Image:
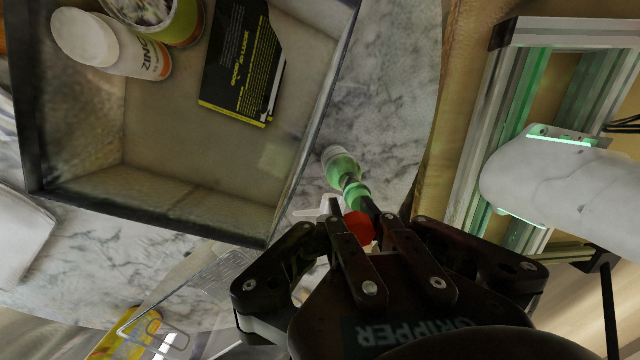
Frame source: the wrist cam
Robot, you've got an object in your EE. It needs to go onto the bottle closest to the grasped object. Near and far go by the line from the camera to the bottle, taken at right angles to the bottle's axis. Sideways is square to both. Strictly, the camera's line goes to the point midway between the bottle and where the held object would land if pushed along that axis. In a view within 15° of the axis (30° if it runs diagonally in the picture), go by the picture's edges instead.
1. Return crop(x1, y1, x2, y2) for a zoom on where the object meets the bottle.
crop(300, 140, 400, 240)
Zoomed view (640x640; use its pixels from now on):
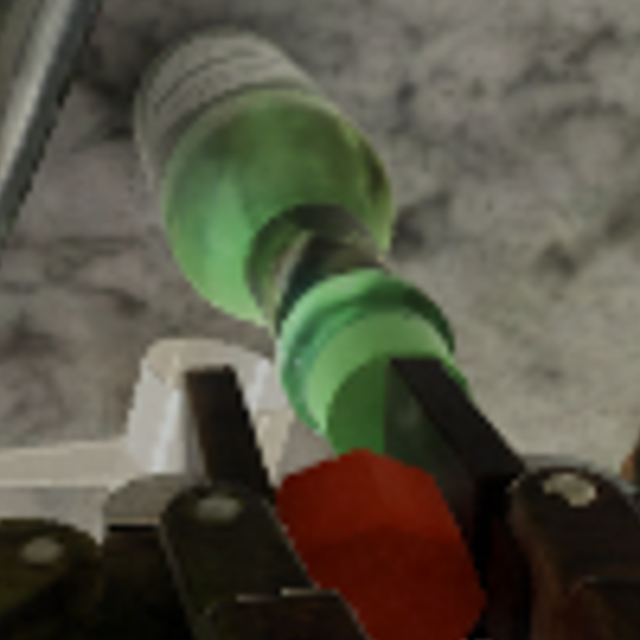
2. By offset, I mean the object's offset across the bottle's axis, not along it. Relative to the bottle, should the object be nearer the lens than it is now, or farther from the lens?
Farther
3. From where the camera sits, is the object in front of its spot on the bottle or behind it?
in front
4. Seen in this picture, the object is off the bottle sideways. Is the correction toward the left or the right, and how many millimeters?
Toward the right, 13 mm
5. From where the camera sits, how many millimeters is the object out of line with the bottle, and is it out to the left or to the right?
13 mm, to the left
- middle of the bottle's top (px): (399, 416)
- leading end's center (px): (353, 538)
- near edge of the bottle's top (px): (370, 357)
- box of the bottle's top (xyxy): [325, 348, 473, 481]
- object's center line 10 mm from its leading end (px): (373, 592)
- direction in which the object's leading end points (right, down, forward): [-0.05, -0.39, 0.92]
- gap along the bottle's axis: 33 mm
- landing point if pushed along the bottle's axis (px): (295, 405)
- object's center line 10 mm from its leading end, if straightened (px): (376, 590)
